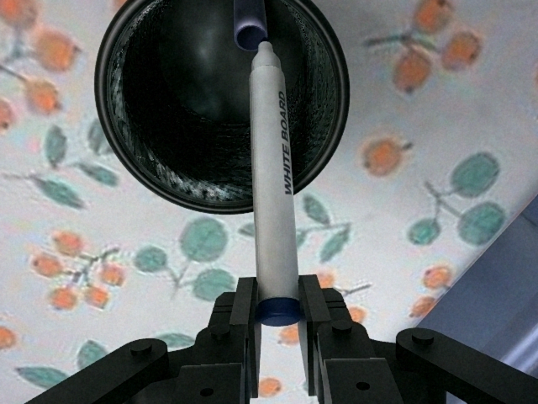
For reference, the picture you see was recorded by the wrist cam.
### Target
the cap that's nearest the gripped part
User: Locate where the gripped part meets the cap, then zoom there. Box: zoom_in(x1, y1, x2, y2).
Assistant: zoom_in(220, 0, 330, 110)
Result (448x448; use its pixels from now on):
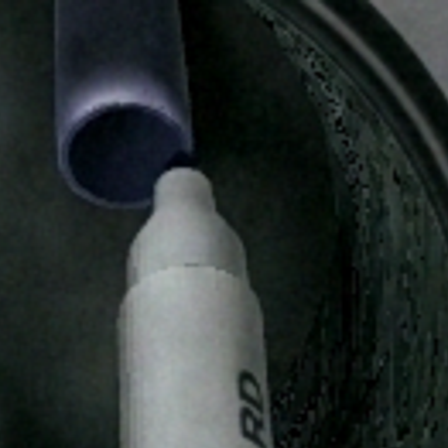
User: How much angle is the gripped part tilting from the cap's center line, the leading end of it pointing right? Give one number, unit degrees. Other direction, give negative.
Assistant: +1.2
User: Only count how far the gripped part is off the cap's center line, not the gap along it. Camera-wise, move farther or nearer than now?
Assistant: Farther
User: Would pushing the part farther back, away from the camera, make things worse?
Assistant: No
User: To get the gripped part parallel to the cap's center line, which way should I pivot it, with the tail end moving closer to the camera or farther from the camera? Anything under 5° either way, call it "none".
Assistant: none
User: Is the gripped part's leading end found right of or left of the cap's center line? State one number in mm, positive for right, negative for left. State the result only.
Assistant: +6
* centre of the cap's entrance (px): [125, 157]
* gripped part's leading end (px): [181, 155]
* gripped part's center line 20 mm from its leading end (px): [187, 279]
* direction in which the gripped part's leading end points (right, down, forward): [-0.04, -0.86, 0.51]
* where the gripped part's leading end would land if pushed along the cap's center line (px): [179, 132]
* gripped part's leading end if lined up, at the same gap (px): [127, 179]
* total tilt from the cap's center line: 1.9°
